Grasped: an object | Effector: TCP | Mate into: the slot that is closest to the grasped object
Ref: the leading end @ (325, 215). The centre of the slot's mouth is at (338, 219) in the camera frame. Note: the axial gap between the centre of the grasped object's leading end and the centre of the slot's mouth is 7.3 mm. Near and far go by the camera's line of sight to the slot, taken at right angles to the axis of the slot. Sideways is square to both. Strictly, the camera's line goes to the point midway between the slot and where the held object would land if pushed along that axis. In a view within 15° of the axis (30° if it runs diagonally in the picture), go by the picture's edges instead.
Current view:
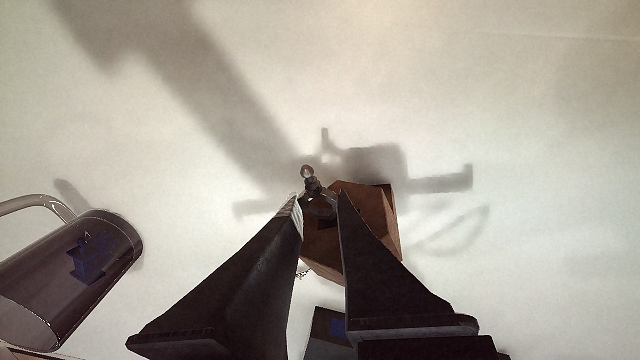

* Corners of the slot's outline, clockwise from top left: (317, 218), (359, 208), (360, 220), (317, 230)
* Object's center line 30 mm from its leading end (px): (309, 176)
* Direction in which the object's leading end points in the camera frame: [0.26, 0.67, 0.70]
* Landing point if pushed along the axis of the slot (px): (330, 223)
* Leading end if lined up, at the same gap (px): (333, 212)
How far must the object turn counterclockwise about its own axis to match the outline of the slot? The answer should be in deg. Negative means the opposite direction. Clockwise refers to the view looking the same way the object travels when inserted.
13
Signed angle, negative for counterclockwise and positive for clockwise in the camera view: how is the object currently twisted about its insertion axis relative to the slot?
13°
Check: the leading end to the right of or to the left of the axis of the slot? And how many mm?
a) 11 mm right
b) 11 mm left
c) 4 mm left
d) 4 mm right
c
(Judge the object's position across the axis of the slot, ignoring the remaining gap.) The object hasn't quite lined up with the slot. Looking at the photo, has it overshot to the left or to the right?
It has overshot to the left.
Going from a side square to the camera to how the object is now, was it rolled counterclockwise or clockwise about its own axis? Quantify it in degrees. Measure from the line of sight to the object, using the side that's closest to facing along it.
Clockwise, 32°
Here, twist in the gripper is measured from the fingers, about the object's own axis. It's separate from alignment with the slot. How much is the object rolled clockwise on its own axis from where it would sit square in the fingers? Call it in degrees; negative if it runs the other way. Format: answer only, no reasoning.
13
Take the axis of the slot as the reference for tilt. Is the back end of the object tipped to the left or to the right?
right
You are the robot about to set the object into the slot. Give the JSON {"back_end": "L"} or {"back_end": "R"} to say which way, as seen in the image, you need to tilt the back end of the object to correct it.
{"back_end": "L"}
